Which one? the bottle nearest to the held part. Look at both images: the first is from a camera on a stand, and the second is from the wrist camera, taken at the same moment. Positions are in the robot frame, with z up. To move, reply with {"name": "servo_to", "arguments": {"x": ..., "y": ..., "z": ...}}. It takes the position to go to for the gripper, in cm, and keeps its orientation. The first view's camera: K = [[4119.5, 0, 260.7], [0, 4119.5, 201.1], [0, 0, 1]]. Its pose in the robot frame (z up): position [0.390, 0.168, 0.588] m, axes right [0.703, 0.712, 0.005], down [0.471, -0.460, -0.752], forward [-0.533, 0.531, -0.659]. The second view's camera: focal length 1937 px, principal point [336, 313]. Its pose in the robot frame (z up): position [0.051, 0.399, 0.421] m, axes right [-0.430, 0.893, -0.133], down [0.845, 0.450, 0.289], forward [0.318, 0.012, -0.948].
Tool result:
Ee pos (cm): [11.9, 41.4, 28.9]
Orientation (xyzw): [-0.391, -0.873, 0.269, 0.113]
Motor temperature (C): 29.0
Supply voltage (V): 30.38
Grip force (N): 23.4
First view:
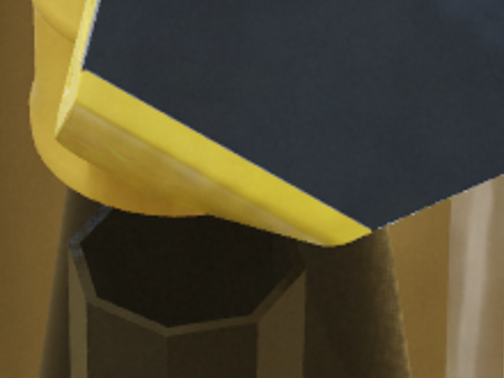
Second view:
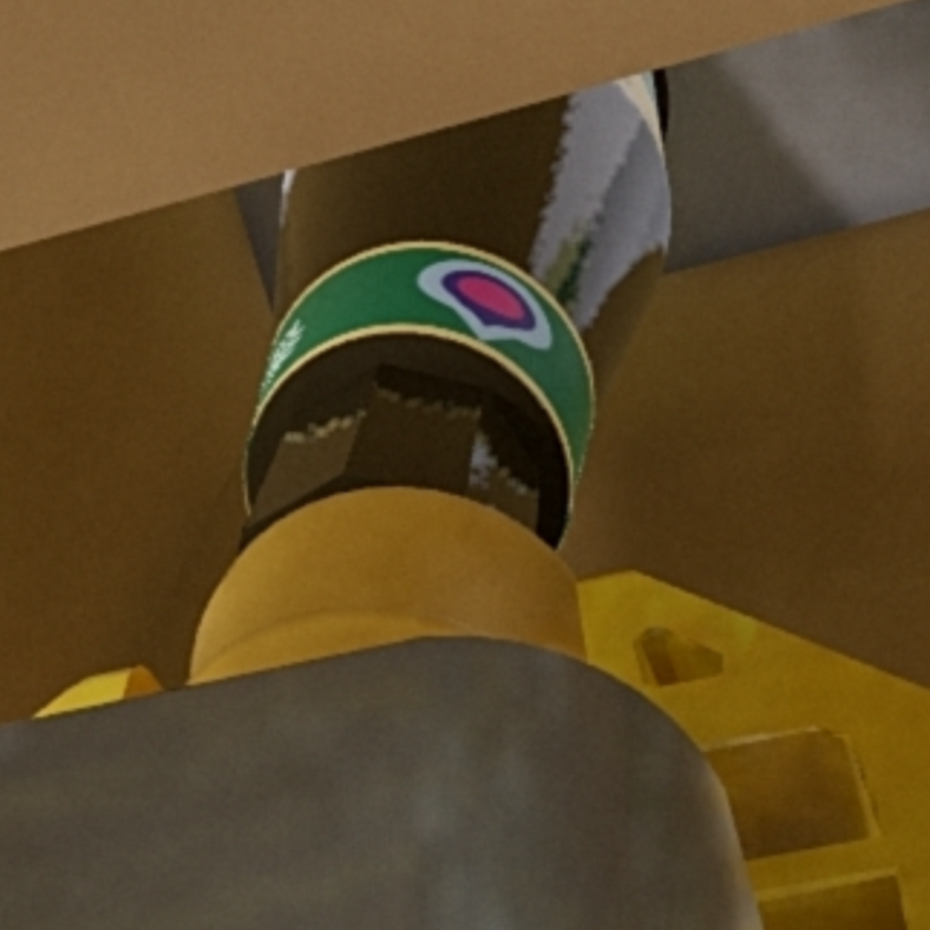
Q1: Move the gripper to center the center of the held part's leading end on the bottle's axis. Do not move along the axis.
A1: {"name": "servo_to", "arguments": {"x": 12.3, "y": 41.1, "z": 28.9}}

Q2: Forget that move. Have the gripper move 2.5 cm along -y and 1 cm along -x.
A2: {"name": "servo_to", "arguments": {"x": 10.9, "y": 38.9, "z": 28.9}}
